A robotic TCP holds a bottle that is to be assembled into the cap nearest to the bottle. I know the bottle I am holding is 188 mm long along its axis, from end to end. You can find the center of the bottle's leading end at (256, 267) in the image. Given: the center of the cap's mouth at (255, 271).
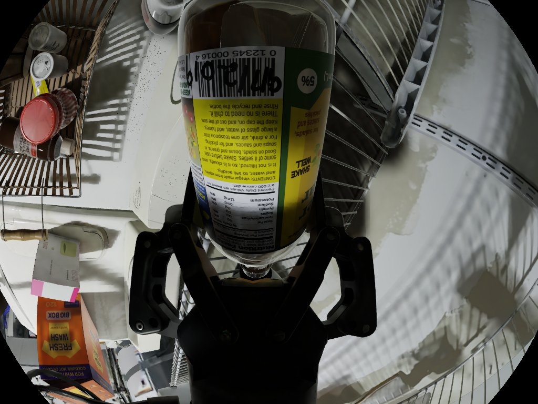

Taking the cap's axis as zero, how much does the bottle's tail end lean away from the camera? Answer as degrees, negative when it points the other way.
-7
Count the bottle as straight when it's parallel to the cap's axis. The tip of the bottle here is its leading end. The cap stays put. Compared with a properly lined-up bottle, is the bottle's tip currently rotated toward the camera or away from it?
The tip is rotated 7° away from the camera.
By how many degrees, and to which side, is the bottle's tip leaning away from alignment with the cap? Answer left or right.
6 degrees, right
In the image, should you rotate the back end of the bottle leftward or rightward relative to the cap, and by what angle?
Rightward, 6°
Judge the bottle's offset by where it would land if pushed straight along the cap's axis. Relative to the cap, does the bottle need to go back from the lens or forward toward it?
Forward toward the lens, 2.1 mm.
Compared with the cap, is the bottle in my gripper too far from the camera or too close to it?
It's too far from the camera.
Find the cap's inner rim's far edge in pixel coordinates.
(257, 260)
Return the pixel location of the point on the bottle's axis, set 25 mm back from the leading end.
(256, 250)
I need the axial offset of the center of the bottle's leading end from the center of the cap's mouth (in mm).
4.1 mm
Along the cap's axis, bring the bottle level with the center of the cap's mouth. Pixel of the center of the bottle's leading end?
(255, 269)
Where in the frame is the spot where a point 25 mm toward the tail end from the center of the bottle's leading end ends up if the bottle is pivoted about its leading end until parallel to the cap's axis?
(259, 248)
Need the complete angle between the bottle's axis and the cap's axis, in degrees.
9 degrees
